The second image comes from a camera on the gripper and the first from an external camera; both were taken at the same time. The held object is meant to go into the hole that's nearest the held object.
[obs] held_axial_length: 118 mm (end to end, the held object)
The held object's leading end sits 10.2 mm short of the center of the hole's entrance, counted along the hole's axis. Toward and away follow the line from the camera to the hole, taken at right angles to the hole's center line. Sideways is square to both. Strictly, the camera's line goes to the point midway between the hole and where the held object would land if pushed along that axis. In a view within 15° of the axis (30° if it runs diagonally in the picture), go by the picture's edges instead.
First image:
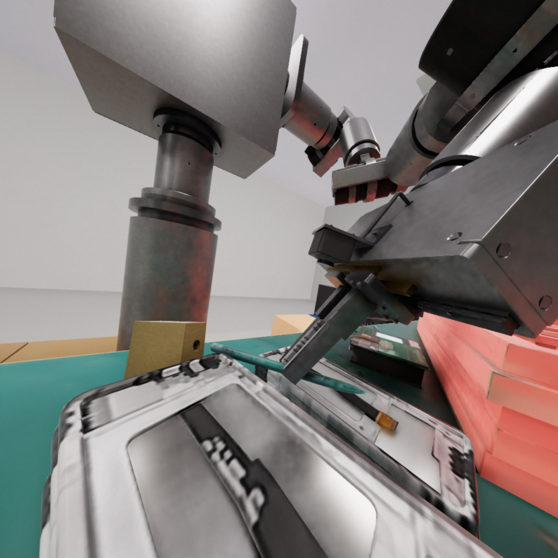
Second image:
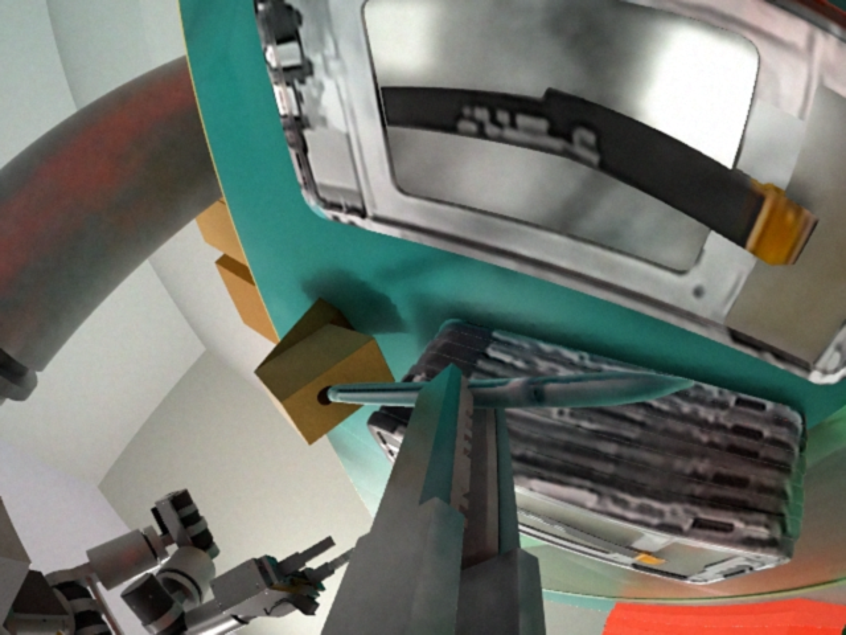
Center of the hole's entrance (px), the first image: [196, 345]
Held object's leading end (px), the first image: [211, 346]
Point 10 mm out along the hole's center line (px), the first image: [207, 346]
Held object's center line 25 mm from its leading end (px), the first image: [240, 355]
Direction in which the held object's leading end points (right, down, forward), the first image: [-0.96, -0.21, 0.17]
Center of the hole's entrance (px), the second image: [326, 395]
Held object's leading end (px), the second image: [332, 392]
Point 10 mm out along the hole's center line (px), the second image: [336, 402]
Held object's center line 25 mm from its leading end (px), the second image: [370, 393]
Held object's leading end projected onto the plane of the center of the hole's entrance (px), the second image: [322, 385]
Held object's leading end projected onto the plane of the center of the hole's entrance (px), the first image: [200, 345]
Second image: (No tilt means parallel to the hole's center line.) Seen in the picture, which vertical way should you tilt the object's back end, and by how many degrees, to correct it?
Down, 13.8°
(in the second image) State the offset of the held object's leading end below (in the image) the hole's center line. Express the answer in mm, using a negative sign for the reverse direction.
-5
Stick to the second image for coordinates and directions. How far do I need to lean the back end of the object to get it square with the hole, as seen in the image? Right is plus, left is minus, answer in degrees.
-7.6°
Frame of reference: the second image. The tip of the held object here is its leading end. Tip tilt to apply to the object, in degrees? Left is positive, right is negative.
-7.6°
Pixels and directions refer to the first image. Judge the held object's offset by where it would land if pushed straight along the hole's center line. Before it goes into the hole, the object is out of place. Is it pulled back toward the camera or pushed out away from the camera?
Pushed out
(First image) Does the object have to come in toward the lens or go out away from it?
in
